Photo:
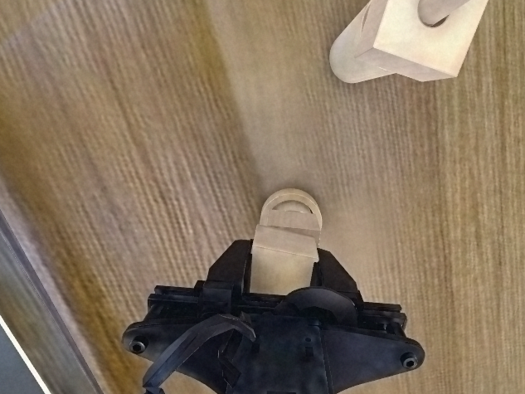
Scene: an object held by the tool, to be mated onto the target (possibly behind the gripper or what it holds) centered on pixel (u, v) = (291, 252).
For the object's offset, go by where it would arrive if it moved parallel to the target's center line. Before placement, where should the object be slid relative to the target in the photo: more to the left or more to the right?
It should be slid more to the right.

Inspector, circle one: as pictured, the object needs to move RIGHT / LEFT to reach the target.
Right

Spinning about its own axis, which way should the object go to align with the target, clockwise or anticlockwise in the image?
It should go anticlockwise.

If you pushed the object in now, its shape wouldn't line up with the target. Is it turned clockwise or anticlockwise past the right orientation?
It's turned clockwise past it.

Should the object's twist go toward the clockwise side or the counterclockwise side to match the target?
counterclockwise

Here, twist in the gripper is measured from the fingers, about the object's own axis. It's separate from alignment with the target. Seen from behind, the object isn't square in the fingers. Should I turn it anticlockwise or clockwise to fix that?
anticlockwise
